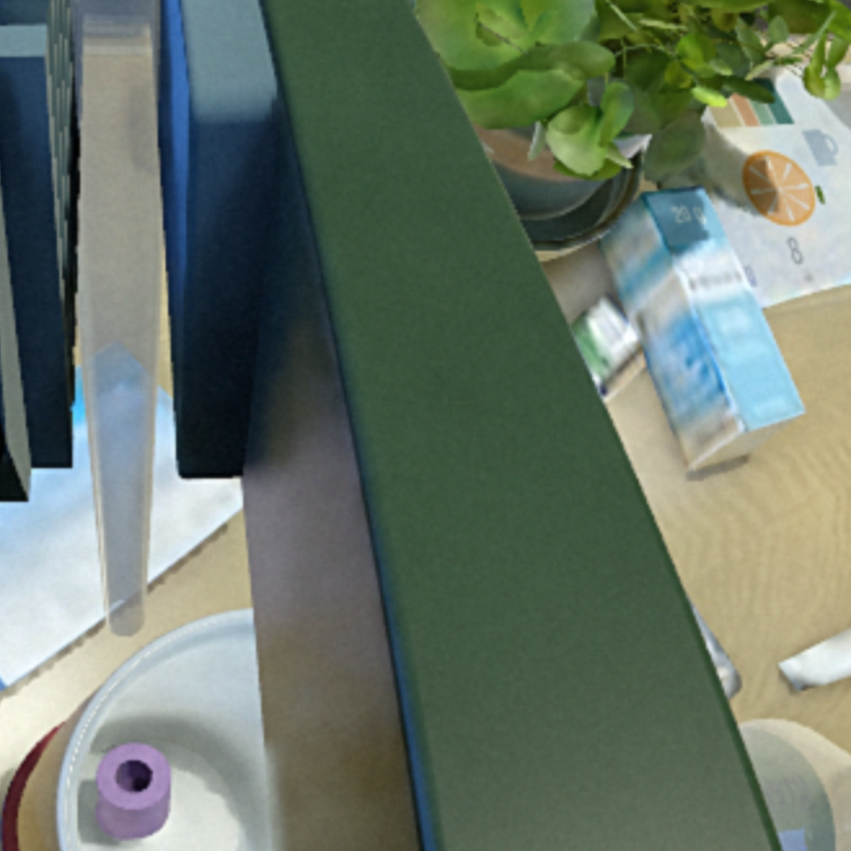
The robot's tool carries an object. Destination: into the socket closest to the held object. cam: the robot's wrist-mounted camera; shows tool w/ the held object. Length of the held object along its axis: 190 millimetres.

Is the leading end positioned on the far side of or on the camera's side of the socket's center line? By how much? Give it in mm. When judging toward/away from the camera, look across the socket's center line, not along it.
0.2 mm to the far side
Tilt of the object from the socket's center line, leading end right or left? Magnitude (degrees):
0°
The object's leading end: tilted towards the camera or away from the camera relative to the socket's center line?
Away
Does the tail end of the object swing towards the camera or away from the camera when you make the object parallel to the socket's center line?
Away
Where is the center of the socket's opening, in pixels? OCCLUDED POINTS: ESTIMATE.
(133, 776)
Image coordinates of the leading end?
(125, 618)
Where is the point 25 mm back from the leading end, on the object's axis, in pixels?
(124, 587)
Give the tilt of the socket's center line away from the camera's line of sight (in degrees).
16
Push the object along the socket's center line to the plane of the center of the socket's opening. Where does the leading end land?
(134, 775)
